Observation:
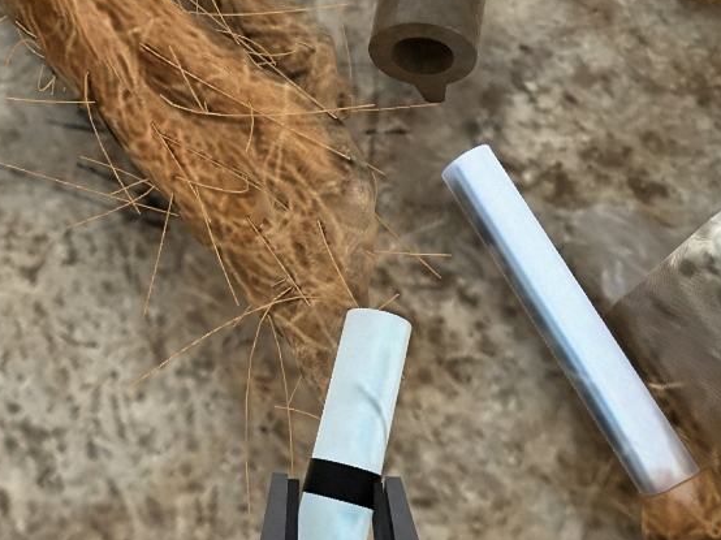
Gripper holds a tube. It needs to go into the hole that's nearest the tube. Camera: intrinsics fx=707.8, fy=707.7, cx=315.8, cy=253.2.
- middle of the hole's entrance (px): (422, 56)
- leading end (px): (379, 319)
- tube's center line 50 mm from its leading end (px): (339, 497)
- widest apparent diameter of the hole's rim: 64 px
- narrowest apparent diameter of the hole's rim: 37 px
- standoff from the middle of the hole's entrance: 91.5 mm
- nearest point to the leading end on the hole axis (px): (378, 322)
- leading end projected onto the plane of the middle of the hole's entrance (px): (423, 49)
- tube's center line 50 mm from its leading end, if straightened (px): (349, 500)
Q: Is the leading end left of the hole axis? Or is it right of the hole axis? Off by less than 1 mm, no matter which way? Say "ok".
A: ok
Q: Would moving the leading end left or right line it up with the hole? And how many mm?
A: left, 0.1 mm
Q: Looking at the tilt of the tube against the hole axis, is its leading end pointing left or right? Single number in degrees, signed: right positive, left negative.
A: 3
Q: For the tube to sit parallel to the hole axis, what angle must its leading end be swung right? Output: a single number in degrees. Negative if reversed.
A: -3
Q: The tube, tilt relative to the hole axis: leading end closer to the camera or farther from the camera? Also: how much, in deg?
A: farther, 3 deg
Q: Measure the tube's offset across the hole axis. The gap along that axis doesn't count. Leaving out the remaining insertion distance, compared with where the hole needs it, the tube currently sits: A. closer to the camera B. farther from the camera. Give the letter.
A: A
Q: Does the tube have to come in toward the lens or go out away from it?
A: out
